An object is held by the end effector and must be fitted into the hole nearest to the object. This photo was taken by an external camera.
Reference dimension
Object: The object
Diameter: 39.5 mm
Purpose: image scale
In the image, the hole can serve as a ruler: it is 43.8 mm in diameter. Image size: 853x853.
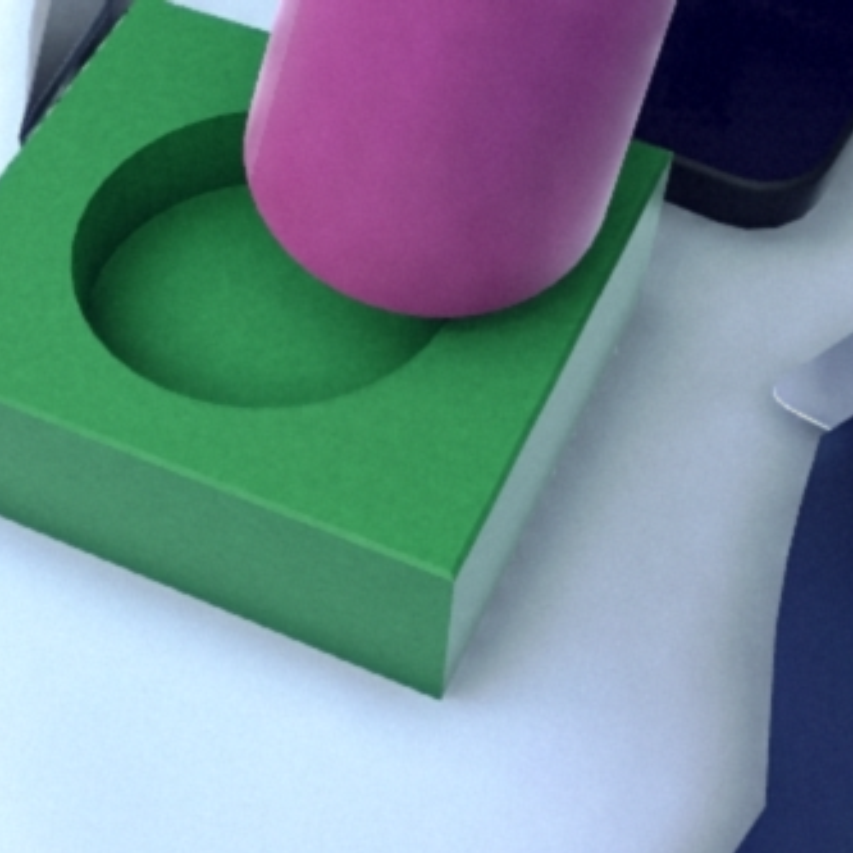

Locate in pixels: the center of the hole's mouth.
(267, 249)
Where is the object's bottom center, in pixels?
(427, 156)
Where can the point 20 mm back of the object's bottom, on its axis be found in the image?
(464, 35)
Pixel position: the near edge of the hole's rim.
(260, 408)
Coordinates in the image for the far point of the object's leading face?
(429, 9)
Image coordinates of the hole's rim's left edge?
(71, 250)
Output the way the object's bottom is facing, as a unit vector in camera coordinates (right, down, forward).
[-0.04, 0.40, 0.92]
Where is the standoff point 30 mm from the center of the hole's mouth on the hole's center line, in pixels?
(258, 38)
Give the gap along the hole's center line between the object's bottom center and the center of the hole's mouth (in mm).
8.5 mm
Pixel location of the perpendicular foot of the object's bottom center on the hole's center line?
(265, 195)
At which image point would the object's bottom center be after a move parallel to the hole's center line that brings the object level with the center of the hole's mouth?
(424, 211)
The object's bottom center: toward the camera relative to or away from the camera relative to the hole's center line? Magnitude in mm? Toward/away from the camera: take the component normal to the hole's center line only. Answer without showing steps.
Away, 5.5 mm
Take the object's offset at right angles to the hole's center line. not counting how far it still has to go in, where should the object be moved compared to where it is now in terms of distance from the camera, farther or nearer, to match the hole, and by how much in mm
nearer, 5.5 mm
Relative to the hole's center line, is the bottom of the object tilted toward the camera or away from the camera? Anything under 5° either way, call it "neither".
Away
